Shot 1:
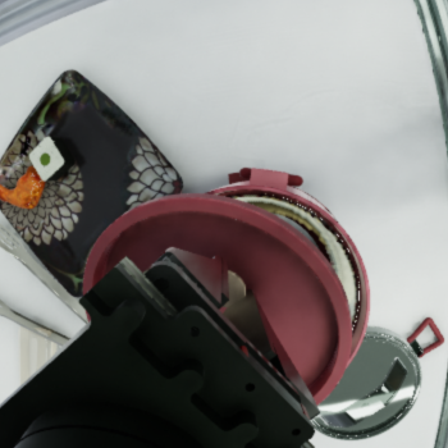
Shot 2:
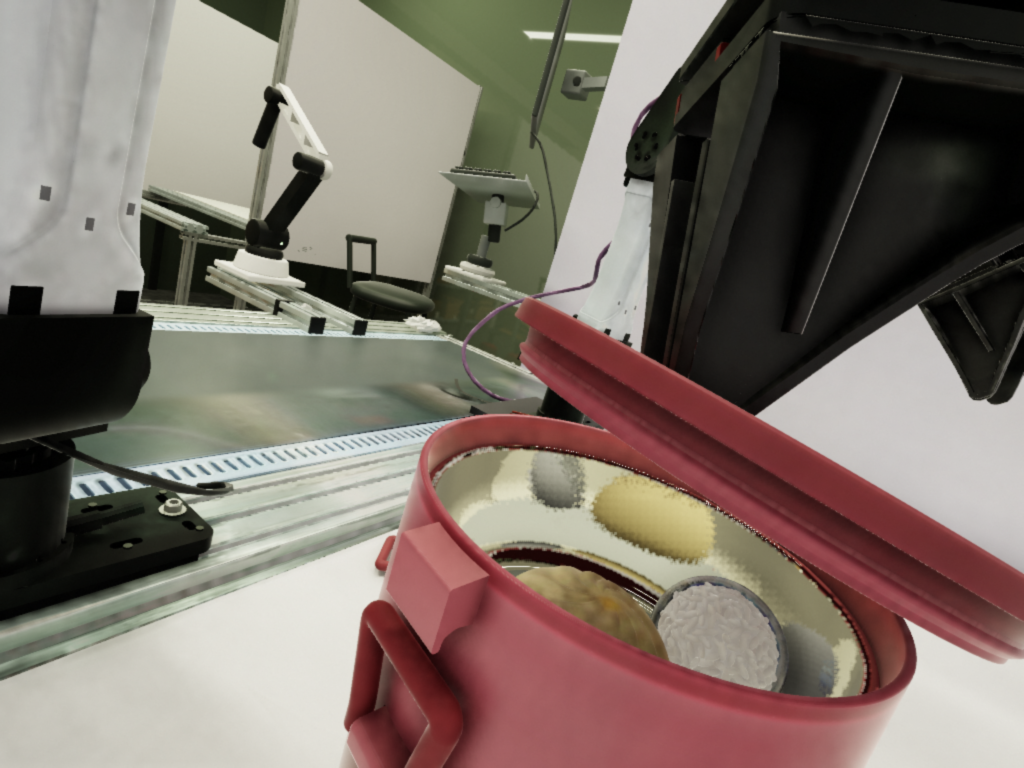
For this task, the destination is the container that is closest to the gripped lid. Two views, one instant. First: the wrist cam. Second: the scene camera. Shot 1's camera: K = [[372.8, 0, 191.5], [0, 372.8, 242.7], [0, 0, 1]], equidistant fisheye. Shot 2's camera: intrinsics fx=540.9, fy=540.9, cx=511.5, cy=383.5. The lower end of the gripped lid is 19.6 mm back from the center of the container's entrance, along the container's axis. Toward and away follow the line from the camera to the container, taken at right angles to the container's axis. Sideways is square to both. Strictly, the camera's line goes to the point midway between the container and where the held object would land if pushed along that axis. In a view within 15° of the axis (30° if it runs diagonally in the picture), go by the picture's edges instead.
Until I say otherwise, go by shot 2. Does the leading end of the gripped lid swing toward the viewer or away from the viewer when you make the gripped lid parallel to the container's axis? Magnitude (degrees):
Away, 11 degrees
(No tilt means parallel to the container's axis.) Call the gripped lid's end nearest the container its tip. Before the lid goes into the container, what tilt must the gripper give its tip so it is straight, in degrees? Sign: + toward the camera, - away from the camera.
-11°
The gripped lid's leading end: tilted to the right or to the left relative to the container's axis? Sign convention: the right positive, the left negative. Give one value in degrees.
-10
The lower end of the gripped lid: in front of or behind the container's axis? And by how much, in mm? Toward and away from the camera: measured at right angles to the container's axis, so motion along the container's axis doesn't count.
In front, 6.1 mm
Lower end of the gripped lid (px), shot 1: (213, 319)
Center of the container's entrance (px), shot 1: (247, 310)
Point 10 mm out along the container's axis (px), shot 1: (245, 317)
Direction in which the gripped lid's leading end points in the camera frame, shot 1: [0.34, -0.40, 0.85]
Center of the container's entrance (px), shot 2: (648, 507)
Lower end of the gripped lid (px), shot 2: (721, 477)
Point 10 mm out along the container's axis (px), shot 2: (659, 478)
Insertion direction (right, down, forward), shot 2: [-0.29, 0.93, 0.24]
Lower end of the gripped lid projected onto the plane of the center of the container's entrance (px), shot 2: (695, 537)
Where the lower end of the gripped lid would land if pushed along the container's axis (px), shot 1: (219, 307)
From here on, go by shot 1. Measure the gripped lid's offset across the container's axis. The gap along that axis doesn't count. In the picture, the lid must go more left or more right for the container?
More right
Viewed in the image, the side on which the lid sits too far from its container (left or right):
Left
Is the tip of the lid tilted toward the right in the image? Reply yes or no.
yes
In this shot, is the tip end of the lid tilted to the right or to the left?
It's tilted to the right.
